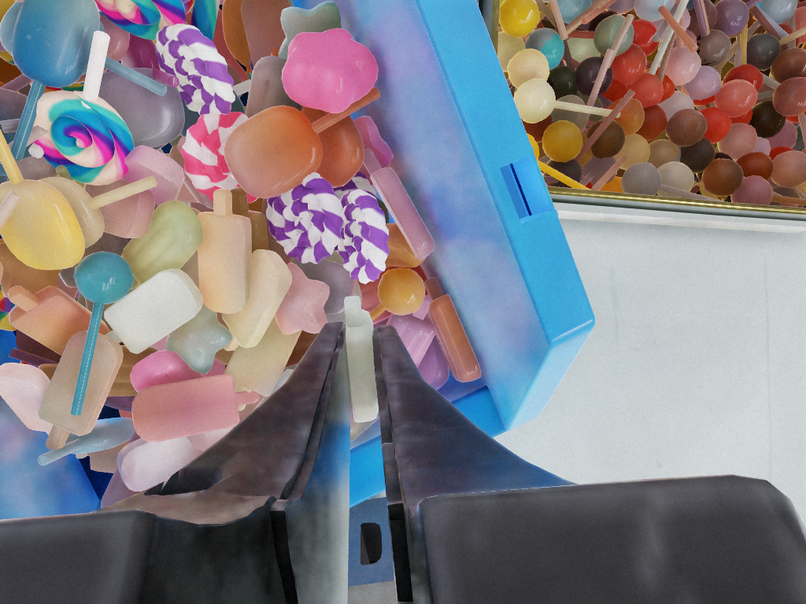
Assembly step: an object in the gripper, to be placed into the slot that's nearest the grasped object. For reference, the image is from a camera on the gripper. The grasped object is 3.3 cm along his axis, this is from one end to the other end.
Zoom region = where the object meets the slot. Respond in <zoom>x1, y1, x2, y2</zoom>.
<zoom>110, 150, 560, 600</zoom>
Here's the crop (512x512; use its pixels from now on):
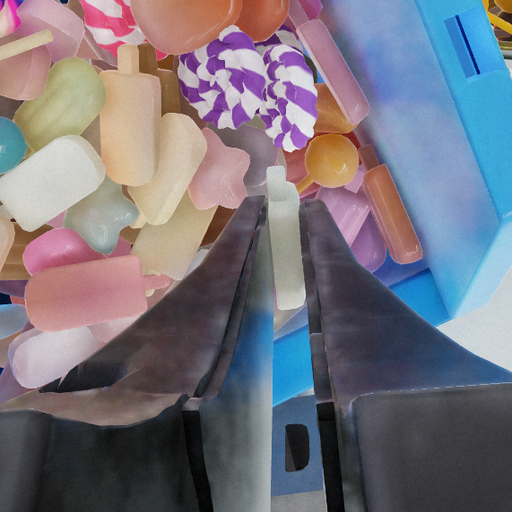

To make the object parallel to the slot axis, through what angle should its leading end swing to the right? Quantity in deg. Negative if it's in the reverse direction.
5

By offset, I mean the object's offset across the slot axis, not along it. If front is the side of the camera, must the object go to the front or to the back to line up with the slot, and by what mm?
To the back, 9 mm.

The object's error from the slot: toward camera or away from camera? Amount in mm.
Toward camera, 9 mm.
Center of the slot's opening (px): [297, 446]
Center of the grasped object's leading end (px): [291, 297]
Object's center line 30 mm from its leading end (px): [281, 179]
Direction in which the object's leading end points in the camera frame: [0.04, 0.86, 0.51]
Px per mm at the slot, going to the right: 3.7
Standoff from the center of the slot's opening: 60 mm
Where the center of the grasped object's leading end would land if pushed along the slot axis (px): [326, 467]
